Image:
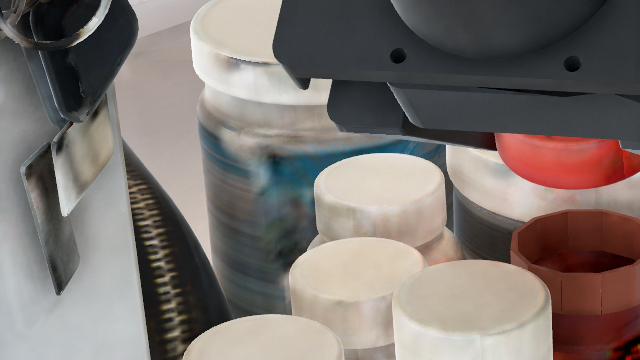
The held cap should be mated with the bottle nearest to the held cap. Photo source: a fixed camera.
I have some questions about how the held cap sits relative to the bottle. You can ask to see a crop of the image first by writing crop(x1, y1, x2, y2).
crop(360, 30, 640, 310)
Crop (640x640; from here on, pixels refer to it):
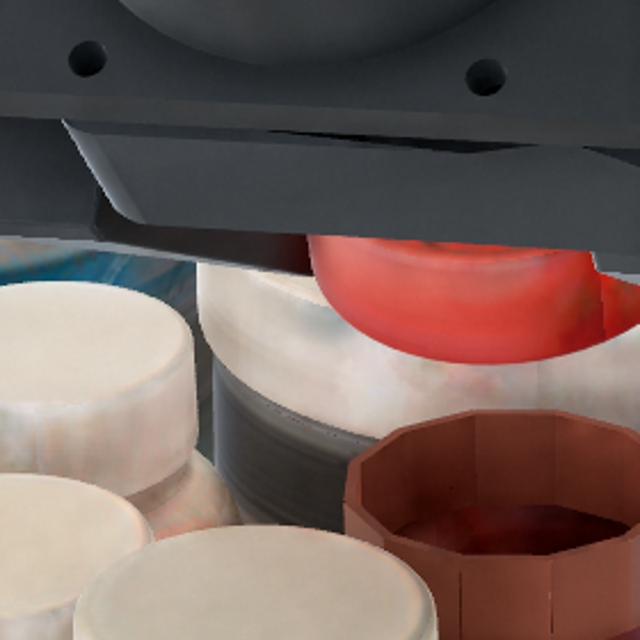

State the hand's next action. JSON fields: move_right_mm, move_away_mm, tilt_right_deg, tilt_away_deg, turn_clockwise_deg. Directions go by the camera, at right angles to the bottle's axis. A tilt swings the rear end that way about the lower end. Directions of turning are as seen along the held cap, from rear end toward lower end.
{"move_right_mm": -0.2, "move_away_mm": 0.6, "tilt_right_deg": 4, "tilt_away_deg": 14, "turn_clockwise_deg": 0}

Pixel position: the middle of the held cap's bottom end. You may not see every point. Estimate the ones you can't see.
(507, 244)

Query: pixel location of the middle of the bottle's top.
(510, 482)

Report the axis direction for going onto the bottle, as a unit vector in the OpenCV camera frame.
[0.08, 0.90, 0.43]

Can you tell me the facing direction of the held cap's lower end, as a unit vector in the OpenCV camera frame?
[0.17, 0.77, 0.61]

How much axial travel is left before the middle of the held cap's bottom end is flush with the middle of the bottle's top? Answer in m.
0.0322 m

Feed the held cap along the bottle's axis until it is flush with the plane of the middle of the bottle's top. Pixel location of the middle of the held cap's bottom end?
(512, 484)
